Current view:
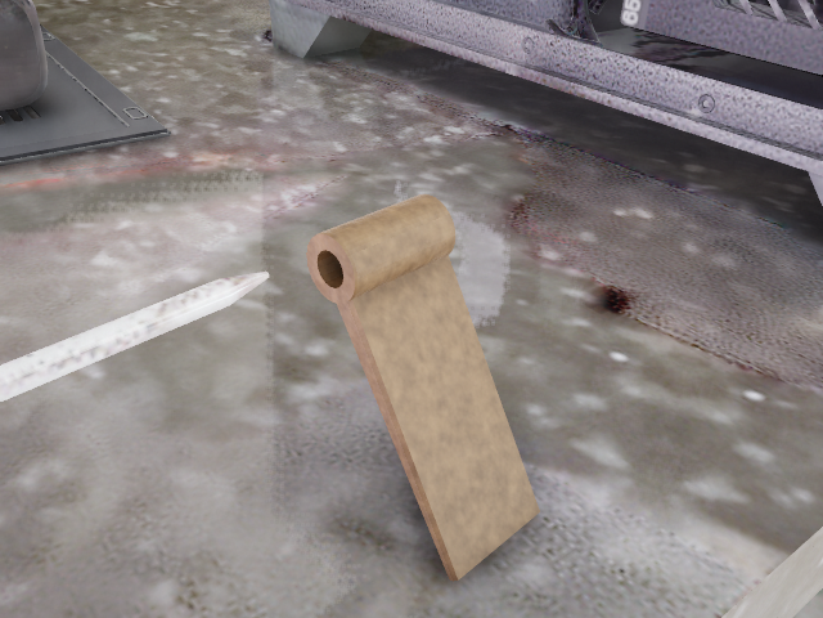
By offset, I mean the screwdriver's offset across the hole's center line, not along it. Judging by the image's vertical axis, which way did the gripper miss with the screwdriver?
Up
